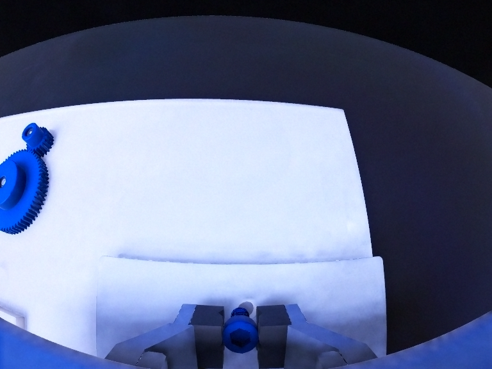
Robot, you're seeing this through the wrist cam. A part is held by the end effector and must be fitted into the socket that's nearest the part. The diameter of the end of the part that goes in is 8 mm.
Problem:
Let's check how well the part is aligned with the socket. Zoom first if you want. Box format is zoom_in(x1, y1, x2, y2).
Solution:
zoom_in(180, 260, 280, 360)
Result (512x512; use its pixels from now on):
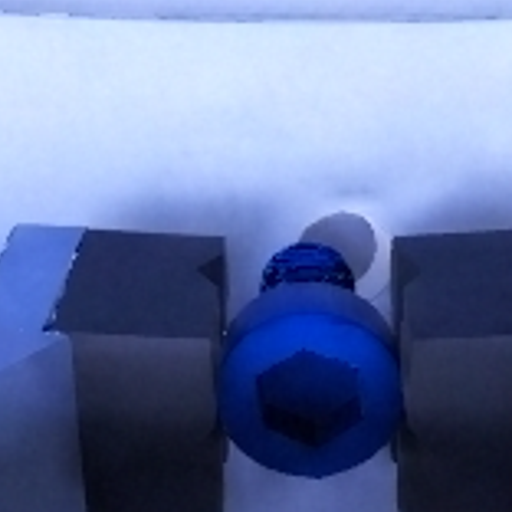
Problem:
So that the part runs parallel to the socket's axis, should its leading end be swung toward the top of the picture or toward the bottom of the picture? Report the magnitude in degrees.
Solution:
Down, 9°
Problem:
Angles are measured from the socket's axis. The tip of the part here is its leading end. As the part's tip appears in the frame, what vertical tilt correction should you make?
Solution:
Tip tilted down
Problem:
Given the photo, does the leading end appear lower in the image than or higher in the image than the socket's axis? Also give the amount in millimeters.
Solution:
Lower, 1.7 mm
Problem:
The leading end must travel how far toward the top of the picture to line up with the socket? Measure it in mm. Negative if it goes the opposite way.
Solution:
1.7
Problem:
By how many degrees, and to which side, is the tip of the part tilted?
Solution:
3° to the right
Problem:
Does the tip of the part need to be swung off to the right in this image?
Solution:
No.
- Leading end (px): [307, 283]
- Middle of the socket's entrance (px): [344, 260]
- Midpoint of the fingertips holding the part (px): [308, 309]
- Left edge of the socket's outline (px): [294, 260]
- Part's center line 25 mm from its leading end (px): [309, 383]
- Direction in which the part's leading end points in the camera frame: [-0.03, 0.24, 0.97]
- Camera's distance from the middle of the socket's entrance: 11.7 cm
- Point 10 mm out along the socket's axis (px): [355, 272]
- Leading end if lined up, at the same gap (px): [347, 264]
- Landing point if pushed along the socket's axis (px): [305, 278]
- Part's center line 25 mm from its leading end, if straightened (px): [329, 328]
